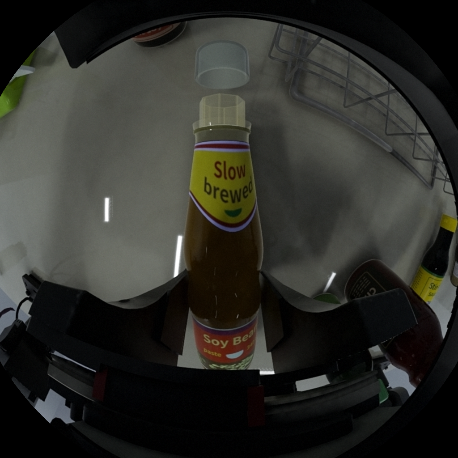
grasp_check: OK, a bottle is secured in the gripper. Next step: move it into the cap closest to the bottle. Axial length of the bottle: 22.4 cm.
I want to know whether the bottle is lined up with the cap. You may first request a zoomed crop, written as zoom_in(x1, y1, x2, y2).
zoom_in(110, 10, 350, 250)
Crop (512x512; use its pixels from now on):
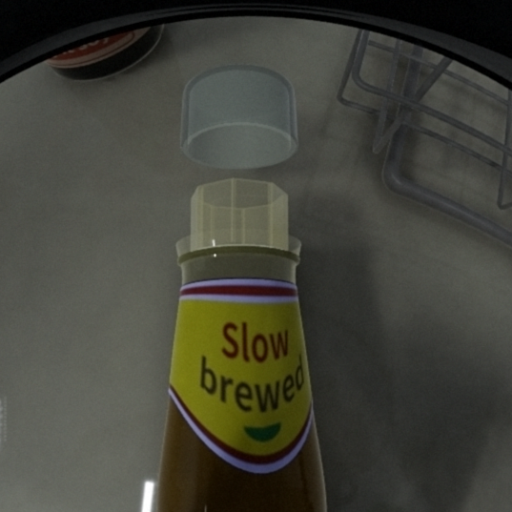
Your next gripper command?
Move the bottle 0.29 cm toward the camera. Then slide it straight in.
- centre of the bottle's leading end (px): (238, 195)
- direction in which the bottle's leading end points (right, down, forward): [0.00, -0.94, -0.33]
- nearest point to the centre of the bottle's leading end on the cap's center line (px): (239, 191)
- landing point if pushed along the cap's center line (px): (238, 152)
